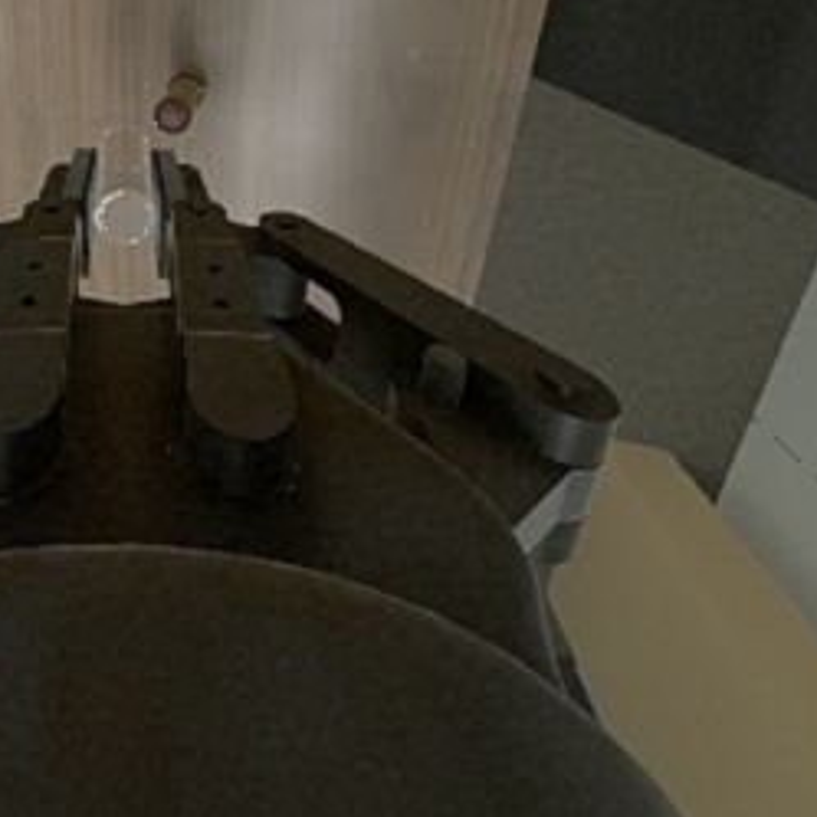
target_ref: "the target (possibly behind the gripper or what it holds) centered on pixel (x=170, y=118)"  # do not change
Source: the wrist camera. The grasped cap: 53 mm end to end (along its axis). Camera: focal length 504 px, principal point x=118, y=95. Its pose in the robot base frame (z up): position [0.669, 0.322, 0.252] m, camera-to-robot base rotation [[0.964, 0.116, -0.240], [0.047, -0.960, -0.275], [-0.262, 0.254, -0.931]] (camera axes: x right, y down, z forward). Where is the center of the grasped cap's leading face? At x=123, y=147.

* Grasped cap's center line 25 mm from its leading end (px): x=123, y=175
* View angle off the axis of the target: 20°
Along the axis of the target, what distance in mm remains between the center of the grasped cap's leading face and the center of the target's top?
Hard to tell from this far: roughly 15 to 36 mm. A closer look would settle it.
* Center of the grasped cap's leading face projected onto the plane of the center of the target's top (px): x=135, y=130
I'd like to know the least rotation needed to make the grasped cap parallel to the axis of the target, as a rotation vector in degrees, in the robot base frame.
[1, -15, 0]
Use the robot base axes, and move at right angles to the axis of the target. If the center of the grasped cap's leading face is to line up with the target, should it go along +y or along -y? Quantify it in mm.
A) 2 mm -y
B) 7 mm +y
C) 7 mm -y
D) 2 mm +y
B
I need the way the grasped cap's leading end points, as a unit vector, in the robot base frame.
[-0.26, -0.01, -0.97]
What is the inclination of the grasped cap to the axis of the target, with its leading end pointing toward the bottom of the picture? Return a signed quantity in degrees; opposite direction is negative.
0
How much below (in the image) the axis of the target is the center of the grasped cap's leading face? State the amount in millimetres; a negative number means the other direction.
6
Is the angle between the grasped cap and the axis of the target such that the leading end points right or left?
Left
